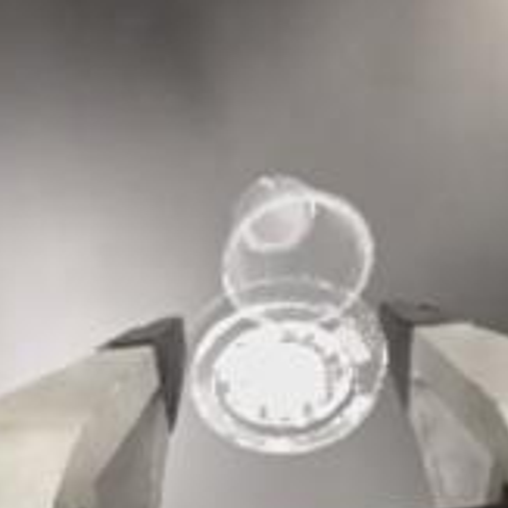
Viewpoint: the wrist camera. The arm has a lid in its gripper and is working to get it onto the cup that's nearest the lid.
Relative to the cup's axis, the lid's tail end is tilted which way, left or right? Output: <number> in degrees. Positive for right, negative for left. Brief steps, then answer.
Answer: Leading end at (284, 364)
10 mm back along its center line: (286, 390)
If it were straight, that would be at (293, 390)
The difference has a component of 7.1 px left
At about 4.56 px/mm, that's 7.1 / 4.56 = 1.6 mm
Its tail end leans asin(1.6 / 10) = 9° that way, so its leading end points right
Answer: -9
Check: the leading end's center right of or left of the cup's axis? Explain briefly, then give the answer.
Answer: Leading end at (284, 364), cup at (299, 265)
Gap along the axis ≈ 38.7 mm
Pushed straight on, it lands at (255, 284)
Its miss has a component of 47.8 px left
Scale that way ≈ 3.62 px/mm
Offset = 47.8 / 3.62 = 13.2 mm
Answer: Left
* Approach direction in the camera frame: [-0.24, -0.49, 0.84]
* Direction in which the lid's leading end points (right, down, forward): [-0.08, -0.50, 0.86]
